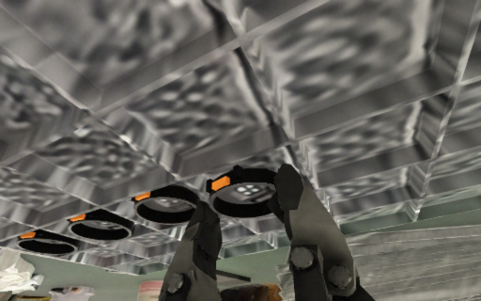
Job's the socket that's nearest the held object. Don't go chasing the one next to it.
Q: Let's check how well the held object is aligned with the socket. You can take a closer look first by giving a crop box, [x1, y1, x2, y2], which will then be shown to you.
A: [90, 10, 370, 290]
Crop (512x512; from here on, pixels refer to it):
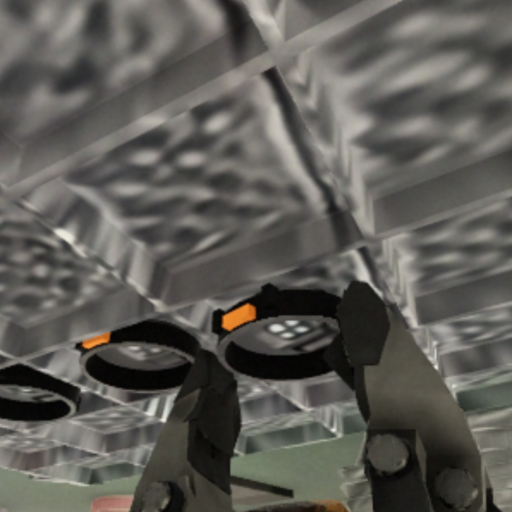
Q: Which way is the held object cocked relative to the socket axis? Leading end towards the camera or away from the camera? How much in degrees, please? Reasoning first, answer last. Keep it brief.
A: Leading end at (288, 321)
10 mm back along its center line: (290, 348)
If it were straight, that would be at (290, 348)
The difference has a component of 0.1 px away from the camera
At about 1.43 px/mm, that's 0.1 / 1.43 = 0.1 mm
Its tail end leans asin(0.1 / 10) = 1° that way, so its leading end points towards the camera
Final answer: Towards, 1°
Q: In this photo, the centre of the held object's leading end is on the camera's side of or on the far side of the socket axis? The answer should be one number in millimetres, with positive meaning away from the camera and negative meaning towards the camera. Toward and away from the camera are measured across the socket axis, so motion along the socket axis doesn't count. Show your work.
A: Leading end at (288, 321), socket at (299, 319)
Gap along the axis ≈ 3.4 mm
Pushed straight in, it lands at (287, 312)
Its miss has a component of 8.4 px towards the camera
Scale that way ≈ 1.49 px/mm
Offset = 8.4 / 1.49 = 5.6 mm
Final answer: -5.6
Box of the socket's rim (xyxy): [173, 244, 409, 369]
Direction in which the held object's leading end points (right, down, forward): [-0.05, -0.78, 0.62]
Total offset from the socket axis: 6.8 mm
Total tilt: 1°
